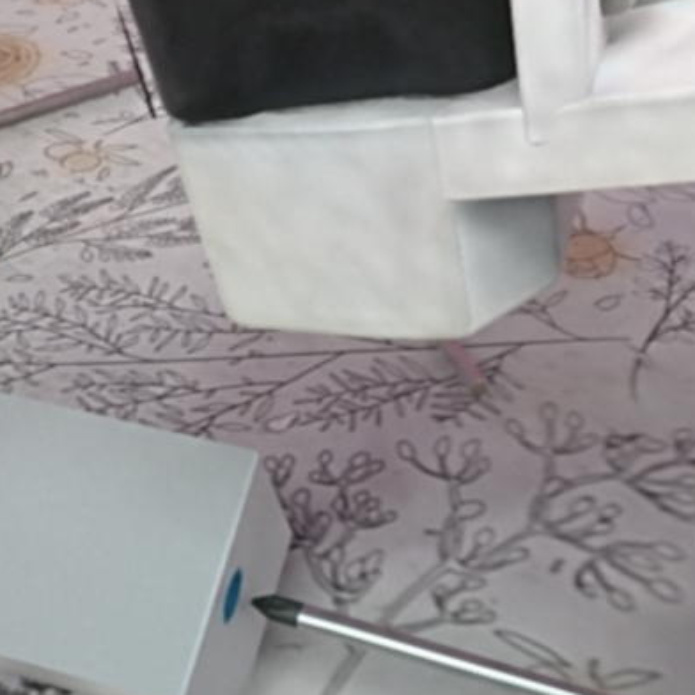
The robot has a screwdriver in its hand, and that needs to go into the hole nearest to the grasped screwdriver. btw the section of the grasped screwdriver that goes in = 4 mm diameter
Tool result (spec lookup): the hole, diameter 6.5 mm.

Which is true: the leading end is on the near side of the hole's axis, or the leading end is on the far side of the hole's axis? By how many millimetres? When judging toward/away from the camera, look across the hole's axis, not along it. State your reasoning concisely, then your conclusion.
Leading end at (251, 600), hole at (232, 595)
Gap along the axis ≈ 0.3 mm
Pushed straight in, it lands at (249, 600)
Its miss has a component of 17.7 px to the far side
Scale that way ≈ 1.55 px/mm
Offset = 17.7 / 1.55 = 11.4 mm
Final answer: Far side, 11.4 mm
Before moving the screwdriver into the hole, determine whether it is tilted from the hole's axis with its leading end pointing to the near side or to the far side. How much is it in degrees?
Near side, 1°
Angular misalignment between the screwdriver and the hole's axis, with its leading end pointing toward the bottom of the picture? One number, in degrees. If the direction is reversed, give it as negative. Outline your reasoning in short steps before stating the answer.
Leading end at (251, 600)
30 mm back along its center line: (448, 661)
If it were straight, that would be at (451, 652)
The difference has a component of 9.2 px toward the bottom of the picture
At about 7.03 px/mm, that's 9.2 / 7.03 = 1.3 mm
Its rear end leans asin(1.3 / 30) = 2° that way, so its leading end points toward the top of the picture
Final answer: -2
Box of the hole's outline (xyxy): [224, 572, 240, 618]
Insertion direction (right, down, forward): [-0.95, -0.23, 0.19]
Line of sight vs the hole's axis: 77°
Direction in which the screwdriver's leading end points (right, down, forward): [-0.95, -0.28, 0.17]
